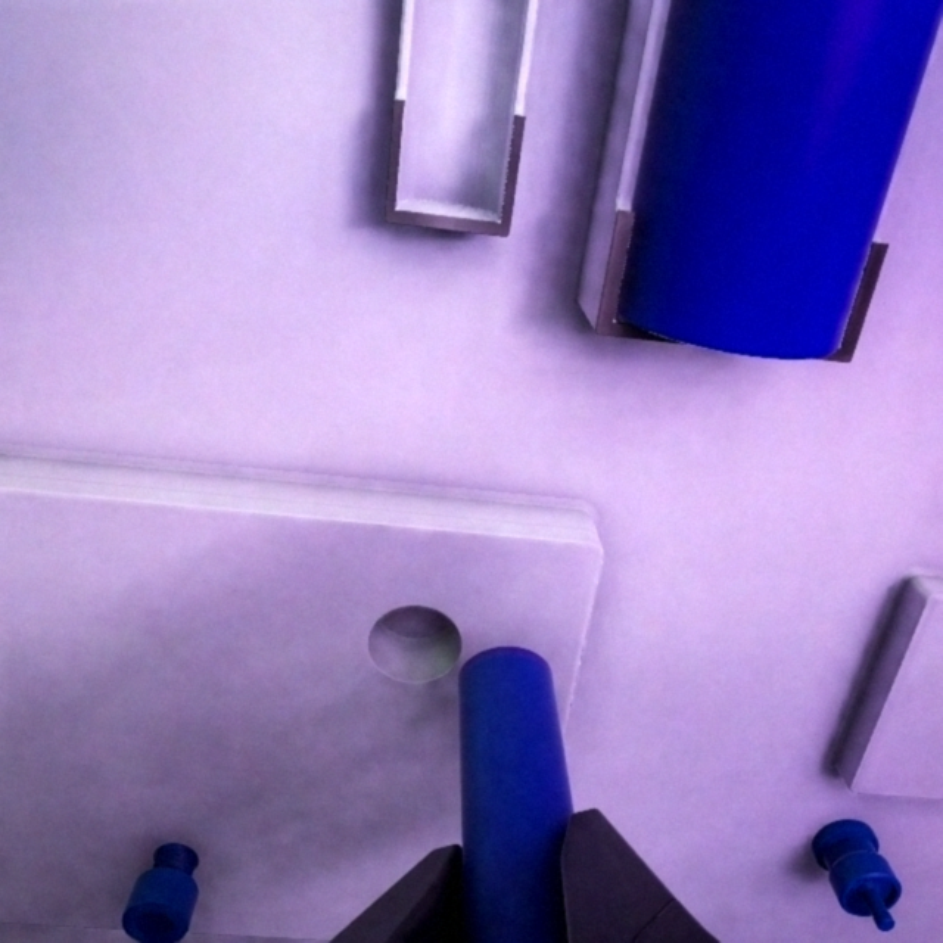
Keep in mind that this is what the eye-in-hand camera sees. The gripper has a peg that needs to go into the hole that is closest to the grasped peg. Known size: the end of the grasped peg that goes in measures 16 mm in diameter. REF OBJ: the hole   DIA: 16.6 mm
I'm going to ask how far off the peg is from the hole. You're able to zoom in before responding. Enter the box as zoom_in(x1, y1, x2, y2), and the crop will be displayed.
zoom_in(260, 453, 750, 943)
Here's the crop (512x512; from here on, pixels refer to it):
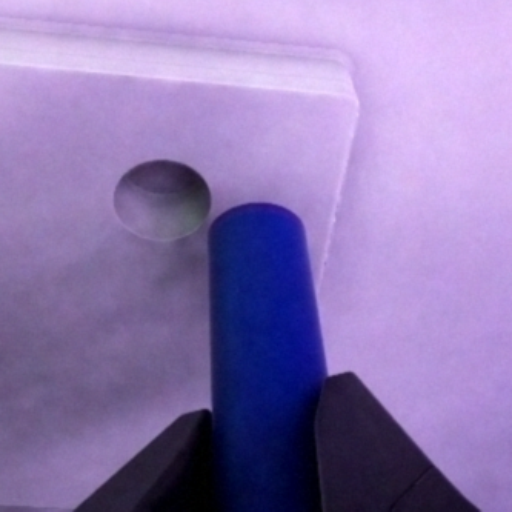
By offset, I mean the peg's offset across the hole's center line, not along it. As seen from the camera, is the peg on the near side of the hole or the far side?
near
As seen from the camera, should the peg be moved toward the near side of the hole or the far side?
far
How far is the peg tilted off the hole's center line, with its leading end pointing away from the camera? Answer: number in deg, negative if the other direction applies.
-8
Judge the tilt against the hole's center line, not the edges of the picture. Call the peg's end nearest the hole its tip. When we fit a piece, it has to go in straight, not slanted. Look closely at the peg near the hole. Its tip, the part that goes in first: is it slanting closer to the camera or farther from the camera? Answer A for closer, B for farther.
A
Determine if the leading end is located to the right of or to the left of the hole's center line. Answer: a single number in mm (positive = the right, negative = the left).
15.6
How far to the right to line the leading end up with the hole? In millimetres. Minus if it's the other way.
-15.6
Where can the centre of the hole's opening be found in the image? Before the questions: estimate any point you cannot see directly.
[162, 201]
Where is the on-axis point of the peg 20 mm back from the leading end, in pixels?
[265, 342]
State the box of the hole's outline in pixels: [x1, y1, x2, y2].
[114, 161, 210, 240]
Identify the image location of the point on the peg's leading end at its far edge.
[255, 270]
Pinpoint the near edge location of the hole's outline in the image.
[160, 160]
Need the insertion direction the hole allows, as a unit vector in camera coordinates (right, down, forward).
[-0.03, -0.42, 0.91]
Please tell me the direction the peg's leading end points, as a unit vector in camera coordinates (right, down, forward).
[-0.03, -0.54, 0.84]
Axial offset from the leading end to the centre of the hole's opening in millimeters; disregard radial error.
12.6 mm
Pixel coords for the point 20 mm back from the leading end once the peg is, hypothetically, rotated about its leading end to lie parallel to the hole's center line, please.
[265, 328]
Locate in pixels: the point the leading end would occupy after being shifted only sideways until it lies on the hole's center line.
[159, 249]
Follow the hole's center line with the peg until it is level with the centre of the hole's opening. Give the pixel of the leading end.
[251, 189]
